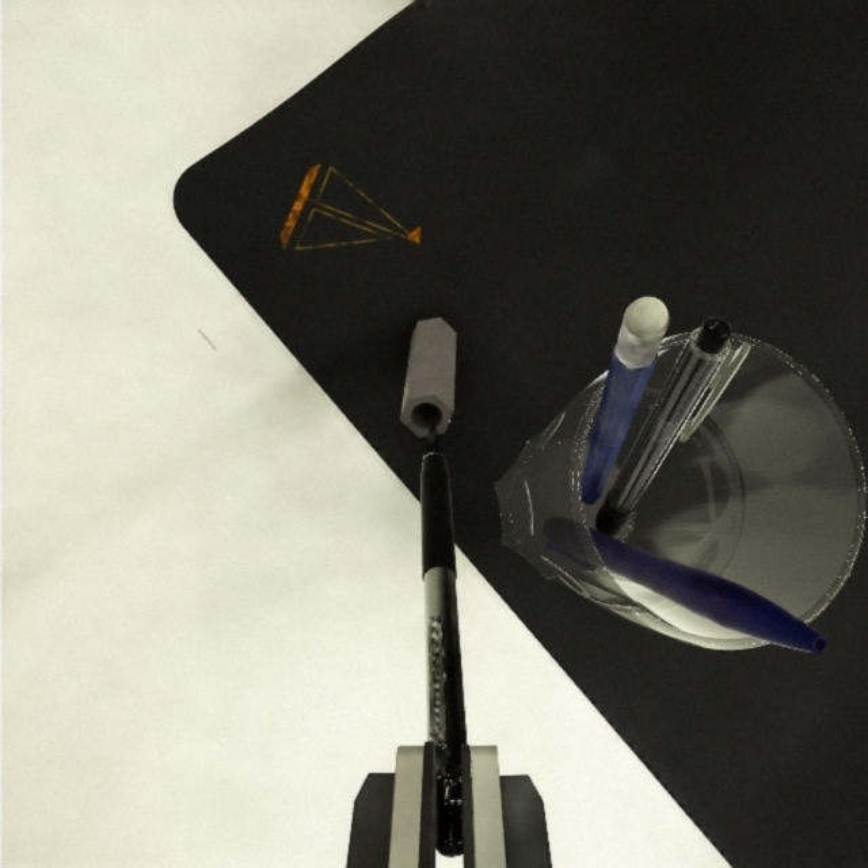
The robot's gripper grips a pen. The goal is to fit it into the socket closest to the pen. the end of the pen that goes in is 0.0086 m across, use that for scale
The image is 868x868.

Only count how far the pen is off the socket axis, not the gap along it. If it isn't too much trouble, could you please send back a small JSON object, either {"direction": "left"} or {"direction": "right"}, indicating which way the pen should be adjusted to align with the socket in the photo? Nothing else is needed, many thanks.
{"direction": "left"}

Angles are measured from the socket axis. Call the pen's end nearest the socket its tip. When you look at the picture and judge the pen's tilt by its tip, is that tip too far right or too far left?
The tip is too far left.
